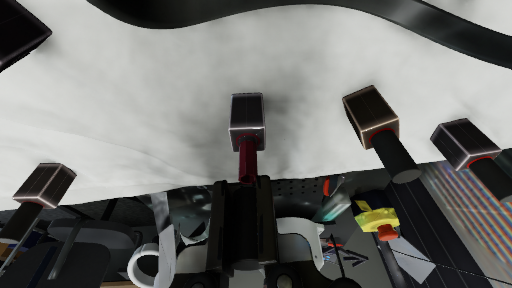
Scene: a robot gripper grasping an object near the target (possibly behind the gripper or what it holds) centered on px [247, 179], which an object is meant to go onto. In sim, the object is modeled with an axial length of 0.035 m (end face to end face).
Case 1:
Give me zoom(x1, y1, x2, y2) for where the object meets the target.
zoom(170, 128, 330, 288)
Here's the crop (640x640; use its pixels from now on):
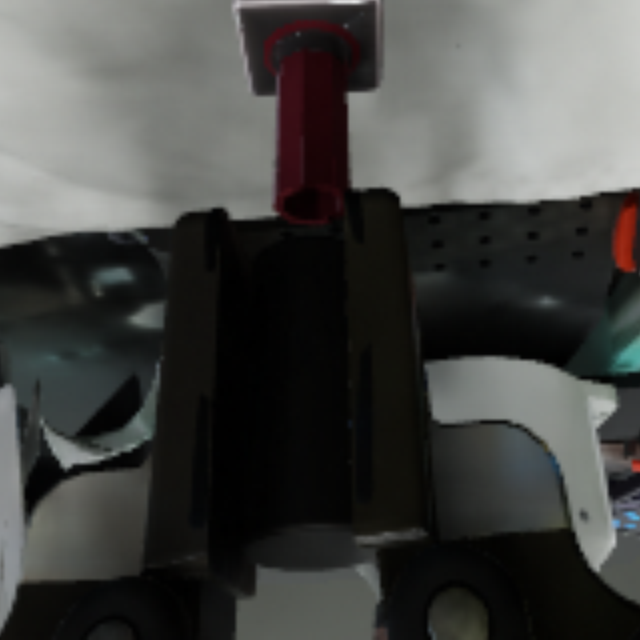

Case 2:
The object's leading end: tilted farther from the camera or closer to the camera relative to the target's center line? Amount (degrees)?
4 degrees farther

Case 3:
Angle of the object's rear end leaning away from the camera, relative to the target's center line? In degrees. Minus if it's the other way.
-4

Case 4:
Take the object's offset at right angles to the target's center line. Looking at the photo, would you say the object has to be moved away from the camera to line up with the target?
Yes

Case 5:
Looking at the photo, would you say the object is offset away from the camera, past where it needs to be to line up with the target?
No
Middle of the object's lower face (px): (311, 267)
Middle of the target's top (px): (311, 205)
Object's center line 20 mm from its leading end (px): (313, 413)
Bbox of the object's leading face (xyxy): [250, 234, 371, 298]
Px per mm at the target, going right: 6.3
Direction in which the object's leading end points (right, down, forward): [-0.04, -0.70, 0.71]
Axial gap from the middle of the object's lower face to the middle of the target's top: 15 mm
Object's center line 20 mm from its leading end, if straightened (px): (313, 417)
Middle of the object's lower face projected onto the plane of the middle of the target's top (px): (309, 175)
